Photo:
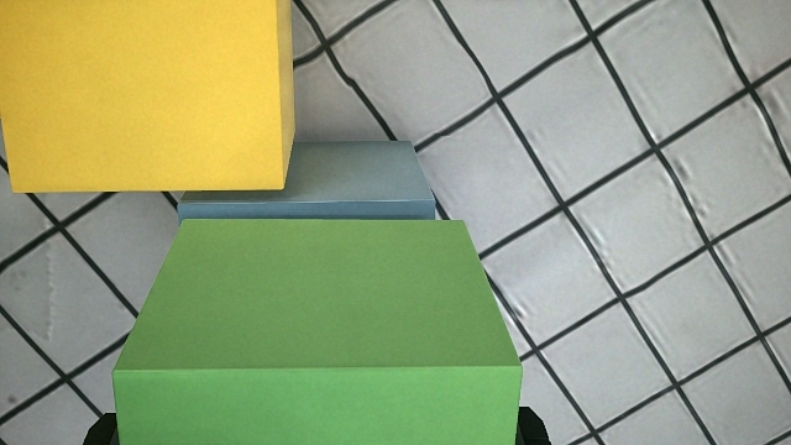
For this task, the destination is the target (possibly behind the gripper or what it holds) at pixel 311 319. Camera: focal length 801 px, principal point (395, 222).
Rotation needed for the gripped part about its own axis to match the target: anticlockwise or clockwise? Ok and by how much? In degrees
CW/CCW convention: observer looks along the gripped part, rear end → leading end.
Anticlockwise, 1 degree

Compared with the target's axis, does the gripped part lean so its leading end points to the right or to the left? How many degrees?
0 degrees

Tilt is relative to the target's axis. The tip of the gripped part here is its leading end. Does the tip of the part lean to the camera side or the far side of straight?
It leans to the camera side, by 3°.

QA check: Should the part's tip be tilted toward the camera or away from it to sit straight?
The tip should be tilted 3° away from the camera.

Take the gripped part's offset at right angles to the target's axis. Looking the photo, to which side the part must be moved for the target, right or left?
Left

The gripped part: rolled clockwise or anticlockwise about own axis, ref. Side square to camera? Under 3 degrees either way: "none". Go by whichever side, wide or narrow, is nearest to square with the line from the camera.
none
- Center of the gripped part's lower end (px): (325, 338)
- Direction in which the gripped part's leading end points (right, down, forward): [-0.07, -0.38, 0.92]
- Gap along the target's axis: 11.4 mm
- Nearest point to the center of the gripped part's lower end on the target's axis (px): (310, 338)
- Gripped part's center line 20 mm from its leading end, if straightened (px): (324, 375)
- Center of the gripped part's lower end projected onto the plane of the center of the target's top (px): (325, 319)
